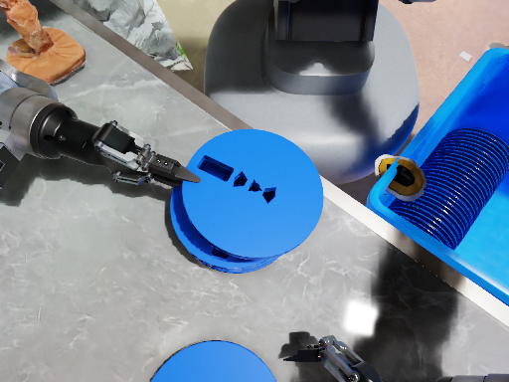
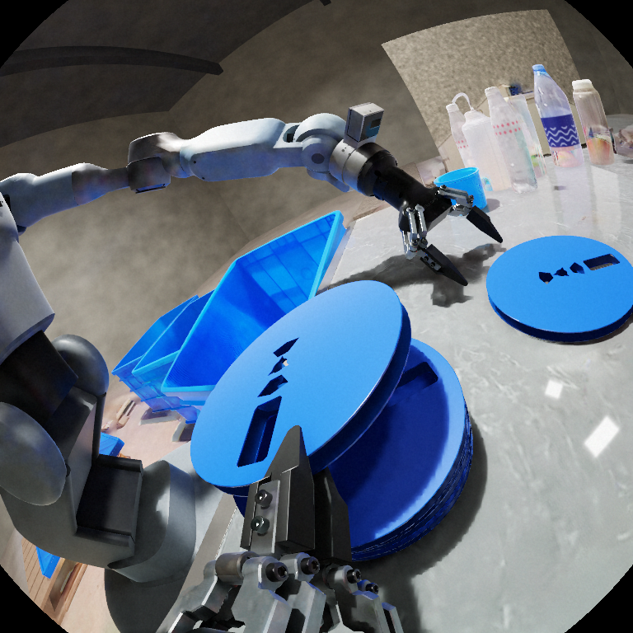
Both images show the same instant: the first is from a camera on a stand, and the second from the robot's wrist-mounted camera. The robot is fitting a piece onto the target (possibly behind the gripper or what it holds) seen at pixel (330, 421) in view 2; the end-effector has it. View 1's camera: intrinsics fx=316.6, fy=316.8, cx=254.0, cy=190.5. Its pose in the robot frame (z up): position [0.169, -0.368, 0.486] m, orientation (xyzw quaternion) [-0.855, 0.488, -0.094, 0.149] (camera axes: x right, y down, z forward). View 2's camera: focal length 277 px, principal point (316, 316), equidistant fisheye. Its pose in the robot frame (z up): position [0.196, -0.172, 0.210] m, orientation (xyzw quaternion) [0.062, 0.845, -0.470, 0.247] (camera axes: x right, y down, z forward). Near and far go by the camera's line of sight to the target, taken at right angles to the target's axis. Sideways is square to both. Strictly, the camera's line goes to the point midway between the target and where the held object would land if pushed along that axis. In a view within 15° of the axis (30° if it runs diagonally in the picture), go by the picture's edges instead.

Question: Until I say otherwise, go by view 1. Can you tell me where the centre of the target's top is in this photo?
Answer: (235, 202)

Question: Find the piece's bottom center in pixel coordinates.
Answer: (253, 191)

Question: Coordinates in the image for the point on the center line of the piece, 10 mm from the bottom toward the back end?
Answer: (254, 187)

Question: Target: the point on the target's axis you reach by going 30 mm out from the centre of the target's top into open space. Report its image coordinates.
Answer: (234, 194)

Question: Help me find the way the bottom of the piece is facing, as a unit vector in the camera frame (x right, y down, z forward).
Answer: [-0.13, 0.44, 0.89]

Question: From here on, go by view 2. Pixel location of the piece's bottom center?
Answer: (290, 376)

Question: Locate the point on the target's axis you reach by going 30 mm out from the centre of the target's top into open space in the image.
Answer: (308, 395)

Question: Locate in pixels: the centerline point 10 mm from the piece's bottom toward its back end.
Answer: (281, 367)

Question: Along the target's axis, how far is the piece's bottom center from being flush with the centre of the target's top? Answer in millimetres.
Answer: 33 mm

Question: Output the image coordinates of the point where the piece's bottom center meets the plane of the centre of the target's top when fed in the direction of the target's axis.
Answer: (313, 405)

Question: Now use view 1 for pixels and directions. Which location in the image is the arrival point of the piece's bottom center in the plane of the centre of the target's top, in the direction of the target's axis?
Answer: (253, 199)

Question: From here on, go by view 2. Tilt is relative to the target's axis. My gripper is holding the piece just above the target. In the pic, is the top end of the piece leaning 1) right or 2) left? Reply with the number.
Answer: 2

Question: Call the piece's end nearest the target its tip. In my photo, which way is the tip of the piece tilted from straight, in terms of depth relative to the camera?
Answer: Toward the camera

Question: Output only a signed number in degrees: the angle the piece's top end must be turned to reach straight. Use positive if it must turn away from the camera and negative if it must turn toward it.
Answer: -7

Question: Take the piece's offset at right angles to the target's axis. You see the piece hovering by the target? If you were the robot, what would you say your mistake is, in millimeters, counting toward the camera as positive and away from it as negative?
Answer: -25 mm

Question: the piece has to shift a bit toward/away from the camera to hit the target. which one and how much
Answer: toward, 25 mm

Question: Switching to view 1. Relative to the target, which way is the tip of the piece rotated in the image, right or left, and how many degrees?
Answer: Left, 7 degrees
